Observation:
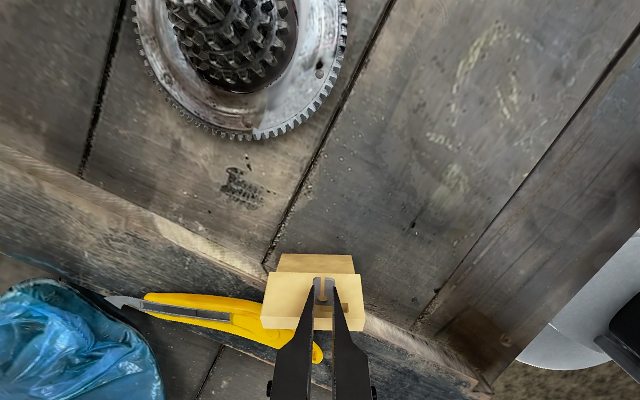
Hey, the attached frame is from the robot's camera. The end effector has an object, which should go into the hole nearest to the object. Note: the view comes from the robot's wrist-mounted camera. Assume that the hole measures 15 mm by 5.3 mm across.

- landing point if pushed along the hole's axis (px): (323, 305)
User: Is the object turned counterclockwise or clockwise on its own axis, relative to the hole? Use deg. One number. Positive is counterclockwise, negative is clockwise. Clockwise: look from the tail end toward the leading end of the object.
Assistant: -4
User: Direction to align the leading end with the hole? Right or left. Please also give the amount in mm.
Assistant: right, 5.7 mm
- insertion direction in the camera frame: [-0.01, 0.77, 0.63]
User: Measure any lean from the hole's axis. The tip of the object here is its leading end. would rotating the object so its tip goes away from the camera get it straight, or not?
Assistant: yes
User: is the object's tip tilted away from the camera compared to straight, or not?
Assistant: no
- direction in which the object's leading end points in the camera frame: [0.00, 0.88, 0.48]
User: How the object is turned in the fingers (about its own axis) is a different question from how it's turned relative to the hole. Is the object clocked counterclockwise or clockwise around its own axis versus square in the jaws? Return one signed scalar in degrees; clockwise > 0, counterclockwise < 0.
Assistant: 3
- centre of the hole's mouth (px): (334, 307)
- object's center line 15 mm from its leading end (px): (323, 284)
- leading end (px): (323, 304)
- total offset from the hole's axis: 5.7 mm
